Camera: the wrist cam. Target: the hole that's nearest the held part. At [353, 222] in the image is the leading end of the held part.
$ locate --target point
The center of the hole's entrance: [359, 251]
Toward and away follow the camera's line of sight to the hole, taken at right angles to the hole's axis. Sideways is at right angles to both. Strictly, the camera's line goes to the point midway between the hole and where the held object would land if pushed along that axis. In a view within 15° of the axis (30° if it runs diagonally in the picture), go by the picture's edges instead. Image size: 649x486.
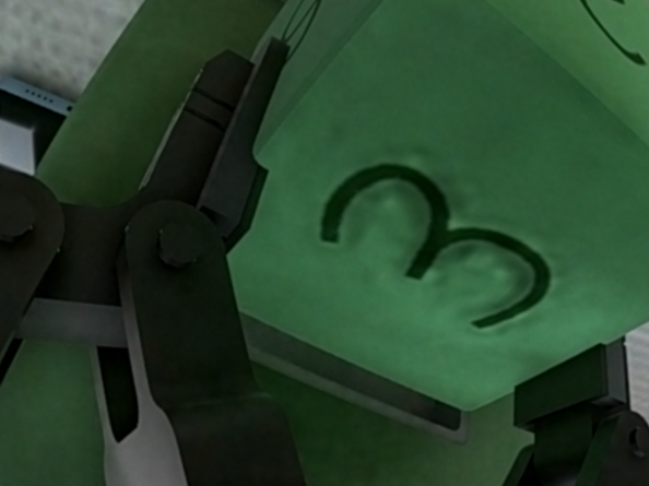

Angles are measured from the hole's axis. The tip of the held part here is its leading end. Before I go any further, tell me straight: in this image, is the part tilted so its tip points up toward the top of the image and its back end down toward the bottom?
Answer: No

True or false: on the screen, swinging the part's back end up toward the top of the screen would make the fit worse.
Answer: True

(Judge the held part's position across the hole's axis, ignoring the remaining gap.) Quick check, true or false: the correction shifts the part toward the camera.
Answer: False

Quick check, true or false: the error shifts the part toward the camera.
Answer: True

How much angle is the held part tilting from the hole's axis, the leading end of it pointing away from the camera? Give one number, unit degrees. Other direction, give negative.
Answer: -1

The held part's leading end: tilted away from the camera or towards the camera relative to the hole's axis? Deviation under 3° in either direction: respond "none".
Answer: none

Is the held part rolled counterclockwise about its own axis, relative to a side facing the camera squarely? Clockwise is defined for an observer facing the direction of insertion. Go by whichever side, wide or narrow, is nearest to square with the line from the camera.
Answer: yes

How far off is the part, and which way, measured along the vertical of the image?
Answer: 6.3 mm toward the top
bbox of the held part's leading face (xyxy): [164, 47, 470, 415]
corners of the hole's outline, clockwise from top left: [268, 77], [471, 211], [460, 433], [184, 313]
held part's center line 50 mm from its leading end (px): [521, 88]
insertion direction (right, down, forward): [-0.67, 0.42, 0.61]
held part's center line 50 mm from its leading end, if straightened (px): [526, 100]
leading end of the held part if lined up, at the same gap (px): [390, 230]
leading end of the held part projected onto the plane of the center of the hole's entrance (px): [323, 244]
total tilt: 3°
